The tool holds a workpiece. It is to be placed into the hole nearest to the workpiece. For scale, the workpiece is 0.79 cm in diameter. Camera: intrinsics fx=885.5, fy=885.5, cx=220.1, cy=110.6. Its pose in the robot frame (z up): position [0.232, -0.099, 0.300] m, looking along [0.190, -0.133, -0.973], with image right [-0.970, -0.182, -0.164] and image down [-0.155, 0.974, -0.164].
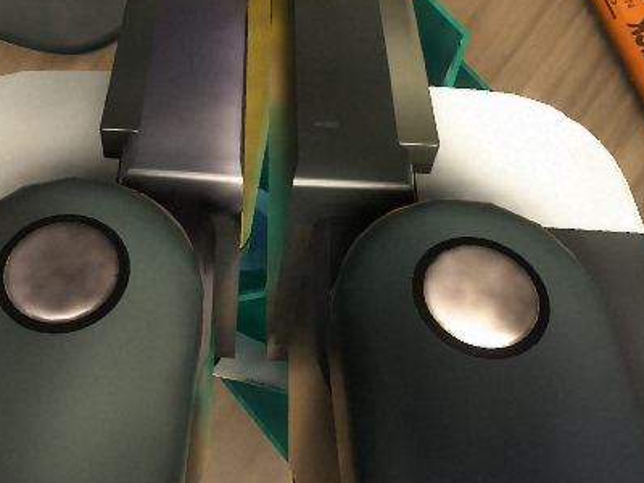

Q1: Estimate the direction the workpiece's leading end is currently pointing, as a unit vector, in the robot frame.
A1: [0.13, 0.22, -0.97]

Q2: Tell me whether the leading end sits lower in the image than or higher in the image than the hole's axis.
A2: lower

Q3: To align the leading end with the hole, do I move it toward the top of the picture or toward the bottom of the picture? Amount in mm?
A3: up, 6 mm

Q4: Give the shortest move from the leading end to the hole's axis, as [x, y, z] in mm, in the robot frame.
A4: [4.4, -5.3, 0.0]

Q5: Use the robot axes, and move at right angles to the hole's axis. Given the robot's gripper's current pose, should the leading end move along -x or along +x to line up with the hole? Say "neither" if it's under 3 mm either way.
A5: +x

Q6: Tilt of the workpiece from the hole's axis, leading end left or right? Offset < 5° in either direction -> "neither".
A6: left

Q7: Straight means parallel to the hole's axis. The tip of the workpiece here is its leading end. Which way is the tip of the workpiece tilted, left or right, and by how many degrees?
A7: Left, 10 degrees

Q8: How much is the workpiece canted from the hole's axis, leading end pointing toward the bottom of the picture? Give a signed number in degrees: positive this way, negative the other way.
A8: +11

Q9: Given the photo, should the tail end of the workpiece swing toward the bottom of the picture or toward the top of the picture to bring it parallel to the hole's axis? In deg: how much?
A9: down, 11°

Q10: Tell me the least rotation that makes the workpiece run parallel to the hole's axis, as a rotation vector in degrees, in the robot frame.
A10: [-13, 8, 0]
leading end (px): (231, 246)
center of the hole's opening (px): (247, 228)
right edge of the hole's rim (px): (270, 228)
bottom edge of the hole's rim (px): (247, 251)
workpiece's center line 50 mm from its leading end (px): (237, 188)
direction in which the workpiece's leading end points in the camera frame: [-0.01, 0.36, 0.93]

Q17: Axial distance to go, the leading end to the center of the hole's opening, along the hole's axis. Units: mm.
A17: Can't tell exactly when looking along the axis: about 48 to 75 mm. A side view would settle it.
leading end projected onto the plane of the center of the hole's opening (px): (259, 249)
